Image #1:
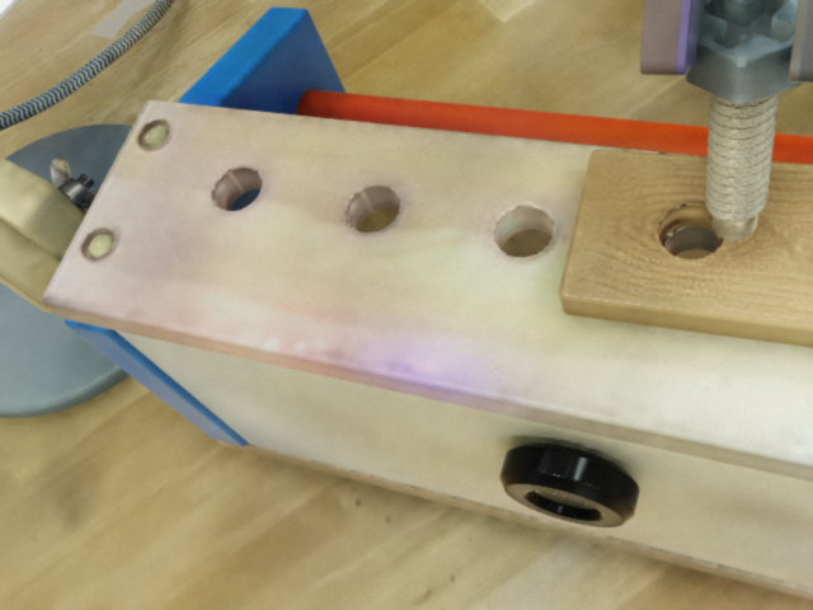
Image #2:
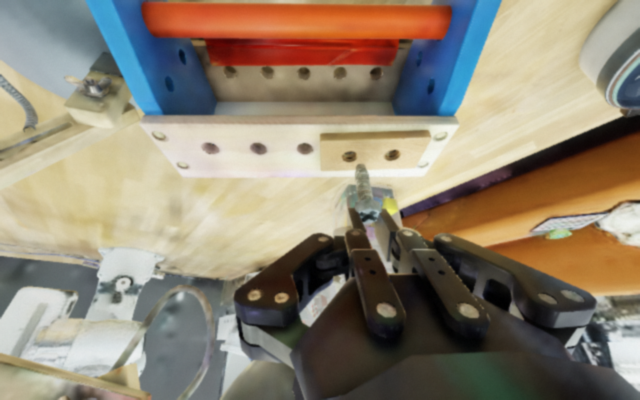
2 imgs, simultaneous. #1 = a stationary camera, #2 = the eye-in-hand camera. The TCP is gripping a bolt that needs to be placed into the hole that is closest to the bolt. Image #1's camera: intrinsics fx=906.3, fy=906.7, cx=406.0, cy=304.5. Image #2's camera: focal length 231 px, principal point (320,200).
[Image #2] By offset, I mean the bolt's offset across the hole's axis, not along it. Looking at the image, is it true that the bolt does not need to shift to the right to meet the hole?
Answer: Yes

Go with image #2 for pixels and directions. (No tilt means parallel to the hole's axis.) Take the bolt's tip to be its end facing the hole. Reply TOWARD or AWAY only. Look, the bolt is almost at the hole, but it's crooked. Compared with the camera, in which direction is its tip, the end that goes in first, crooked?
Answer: AWAY

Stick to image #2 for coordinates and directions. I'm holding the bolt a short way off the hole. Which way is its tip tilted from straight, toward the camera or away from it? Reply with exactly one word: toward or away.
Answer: away

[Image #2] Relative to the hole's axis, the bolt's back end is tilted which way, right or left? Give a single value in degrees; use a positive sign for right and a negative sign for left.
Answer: -0.1

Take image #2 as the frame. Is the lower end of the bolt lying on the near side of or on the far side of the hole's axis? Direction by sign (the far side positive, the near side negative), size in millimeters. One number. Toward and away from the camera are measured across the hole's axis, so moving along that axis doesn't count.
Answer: 5

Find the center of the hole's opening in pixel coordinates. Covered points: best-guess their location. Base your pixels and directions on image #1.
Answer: (691,231)

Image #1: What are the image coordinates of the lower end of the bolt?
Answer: (734,226)

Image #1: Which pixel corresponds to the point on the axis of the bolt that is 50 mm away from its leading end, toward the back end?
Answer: (748,22)

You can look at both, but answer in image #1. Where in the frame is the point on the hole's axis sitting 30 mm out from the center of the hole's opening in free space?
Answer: (694,145)

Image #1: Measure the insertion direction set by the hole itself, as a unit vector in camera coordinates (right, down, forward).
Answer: [0.25, 0.46, 0.85]

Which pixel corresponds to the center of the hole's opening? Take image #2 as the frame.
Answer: (349,157)

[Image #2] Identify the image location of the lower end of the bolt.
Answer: (360,166)

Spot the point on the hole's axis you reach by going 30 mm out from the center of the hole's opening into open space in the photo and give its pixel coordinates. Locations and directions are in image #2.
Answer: (353,186)

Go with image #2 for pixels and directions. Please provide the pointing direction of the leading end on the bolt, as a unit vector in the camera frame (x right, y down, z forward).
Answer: [0.01, -0.79, 0.61]

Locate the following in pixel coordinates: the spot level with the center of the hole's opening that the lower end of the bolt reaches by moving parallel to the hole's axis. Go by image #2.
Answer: (359,159)

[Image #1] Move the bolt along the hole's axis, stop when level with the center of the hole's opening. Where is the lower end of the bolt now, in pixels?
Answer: (731,247)
